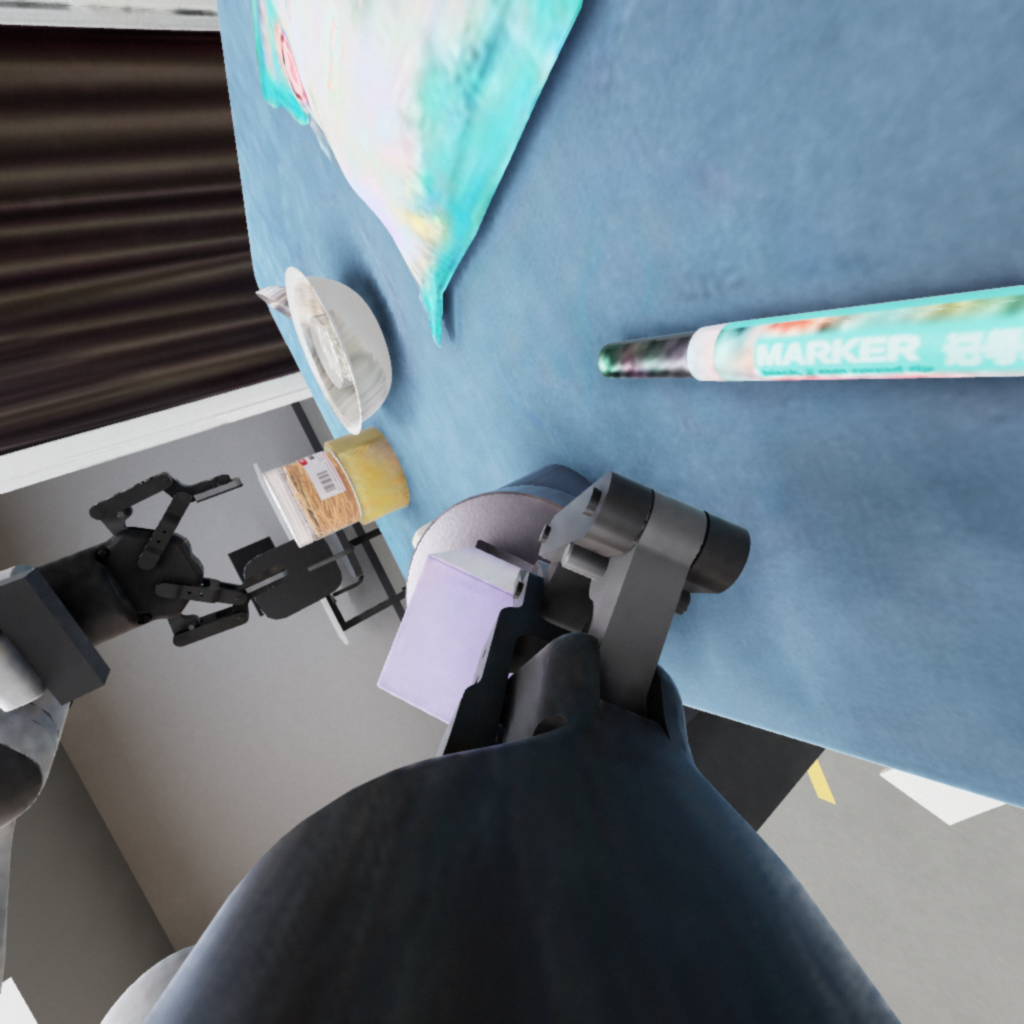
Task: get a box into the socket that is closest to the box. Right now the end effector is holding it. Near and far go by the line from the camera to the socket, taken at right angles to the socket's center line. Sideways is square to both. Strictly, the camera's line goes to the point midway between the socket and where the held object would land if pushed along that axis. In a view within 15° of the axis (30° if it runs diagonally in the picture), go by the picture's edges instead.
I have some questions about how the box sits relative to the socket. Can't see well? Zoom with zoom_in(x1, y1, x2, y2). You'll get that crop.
zoom_in(420, 480, 660, 720)
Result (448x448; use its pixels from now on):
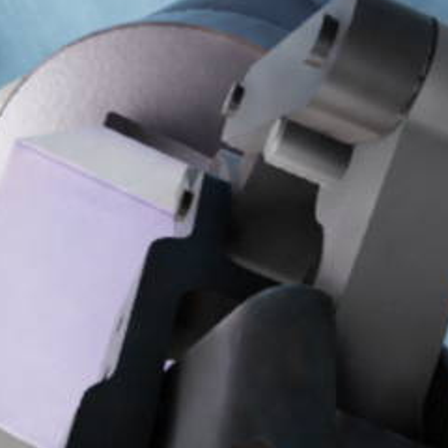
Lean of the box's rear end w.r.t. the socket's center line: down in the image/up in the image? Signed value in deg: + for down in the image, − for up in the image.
-1
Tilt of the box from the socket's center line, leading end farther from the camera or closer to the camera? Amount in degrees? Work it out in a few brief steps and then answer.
If it were straight, the box would be seen about 31° from end-on
It's seen about 19° from end-on
Its rear end leans 31 - 19 = 12° closer to the camera, so its leading end points farther from the camera
Answer: farther, 12 degrees
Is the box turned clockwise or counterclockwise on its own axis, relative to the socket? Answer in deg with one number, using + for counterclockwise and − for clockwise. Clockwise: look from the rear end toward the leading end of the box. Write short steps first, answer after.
Across its leading end, its midline runs from [58, 220] to [247, 312]
Matched to the socket, that would run from [58, 219] to [247, 313]
So it's rolled about 0°
Answer: 0
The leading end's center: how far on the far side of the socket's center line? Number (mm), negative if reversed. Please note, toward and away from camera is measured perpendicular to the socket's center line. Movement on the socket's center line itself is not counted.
0.6
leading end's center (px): [150, 265]
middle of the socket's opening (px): [166, 249]
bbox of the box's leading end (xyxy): [19, 122, 291, 412]
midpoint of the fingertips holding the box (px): [177, 329]
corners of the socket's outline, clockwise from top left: [109, 109], [302, 202], [224, 389], [48, 290]
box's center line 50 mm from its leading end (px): [81, 321]
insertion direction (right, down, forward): [0.37, -0.14, 0.92]
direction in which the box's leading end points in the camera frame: [0.23, 0.02, 0.97]
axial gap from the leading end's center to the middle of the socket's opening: 9.3 mm
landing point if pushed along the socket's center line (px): [165, 251]
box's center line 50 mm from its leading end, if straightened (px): [45, 361]
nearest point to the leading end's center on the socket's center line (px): [151, 262]
